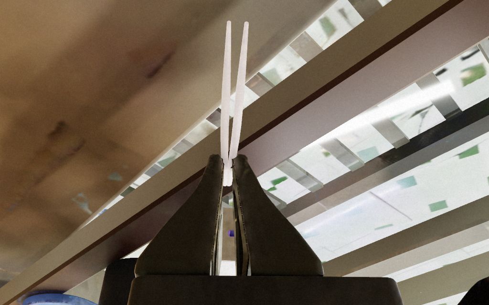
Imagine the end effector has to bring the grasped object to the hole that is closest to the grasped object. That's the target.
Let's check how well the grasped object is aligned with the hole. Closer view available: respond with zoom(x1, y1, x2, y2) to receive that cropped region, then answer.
zoom(140, 140, 290, 290)
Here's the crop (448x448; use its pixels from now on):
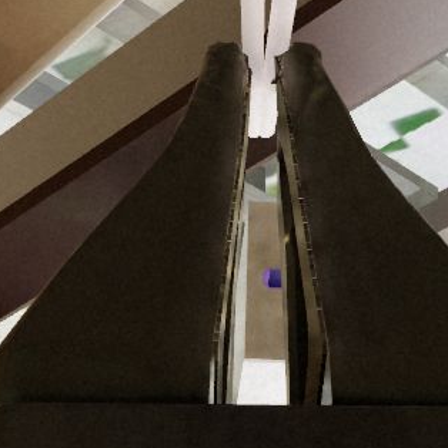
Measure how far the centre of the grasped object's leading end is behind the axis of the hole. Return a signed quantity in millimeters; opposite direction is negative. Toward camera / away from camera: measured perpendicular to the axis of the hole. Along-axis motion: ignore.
-1.4
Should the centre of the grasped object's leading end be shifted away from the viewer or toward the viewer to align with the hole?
Away
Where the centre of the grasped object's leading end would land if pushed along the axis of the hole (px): x=239, y=278
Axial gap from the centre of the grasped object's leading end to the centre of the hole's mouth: 47.6 mm
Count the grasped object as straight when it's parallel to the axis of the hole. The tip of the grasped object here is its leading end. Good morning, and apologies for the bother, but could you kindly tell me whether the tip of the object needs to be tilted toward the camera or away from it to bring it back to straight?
Toward
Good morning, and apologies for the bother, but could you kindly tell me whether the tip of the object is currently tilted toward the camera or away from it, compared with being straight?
Away
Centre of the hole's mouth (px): x=282, y=278
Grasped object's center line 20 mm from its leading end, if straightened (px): x=270, y=49
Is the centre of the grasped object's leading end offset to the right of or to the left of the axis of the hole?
Left
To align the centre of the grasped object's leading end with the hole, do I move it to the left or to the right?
Right
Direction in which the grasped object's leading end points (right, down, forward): [-0.06, 0.41, 0.91]
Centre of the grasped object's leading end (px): x=259, y=129
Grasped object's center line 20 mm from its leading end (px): x=262, y=82
